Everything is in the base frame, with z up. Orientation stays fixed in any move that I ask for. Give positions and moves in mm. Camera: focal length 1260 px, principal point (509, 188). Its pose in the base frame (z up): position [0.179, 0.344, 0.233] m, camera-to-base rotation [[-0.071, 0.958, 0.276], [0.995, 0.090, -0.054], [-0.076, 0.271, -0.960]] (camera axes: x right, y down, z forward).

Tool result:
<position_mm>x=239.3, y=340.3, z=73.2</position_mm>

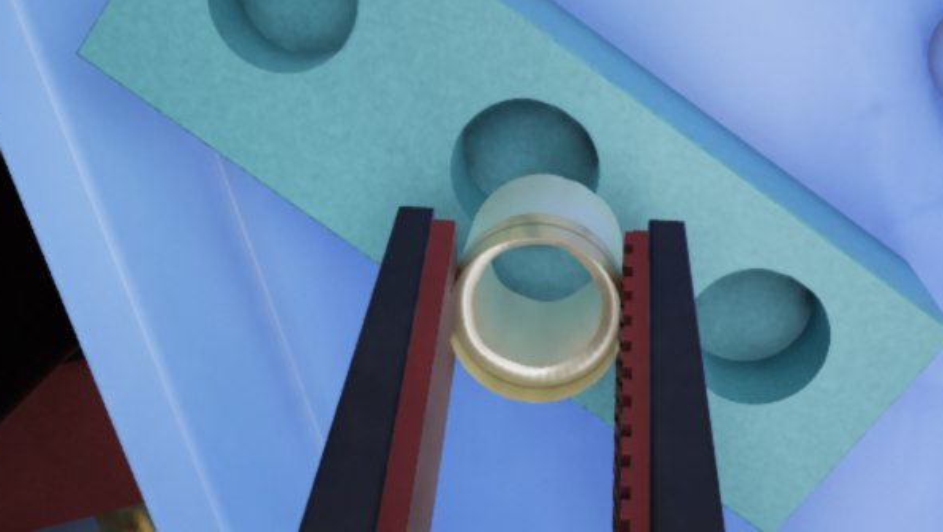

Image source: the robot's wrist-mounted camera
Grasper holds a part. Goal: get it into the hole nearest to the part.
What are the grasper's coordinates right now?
x=239.3, y=340.3, z=73.2
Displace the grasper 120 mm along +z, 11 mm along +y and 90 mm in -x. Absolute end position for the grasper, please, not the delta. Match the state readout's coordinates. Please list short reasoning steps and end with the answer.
Now at x=239.3, y=340.3, z=73.2
Move by x=-90.0, y=11.0, z=120.0
x: 239.3 - 90.0 = 149.3
y: 340.3 + 11.0 = 351.3
z: 73.2 + 120.0 = 193.2
Answer: x=149.3, y=351.3, z=193.2
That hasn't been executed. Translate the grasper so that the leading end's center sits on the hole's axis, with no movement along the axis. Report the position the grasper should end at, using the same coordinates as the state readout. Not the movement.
x=230.9, y=335.7, z=73.2
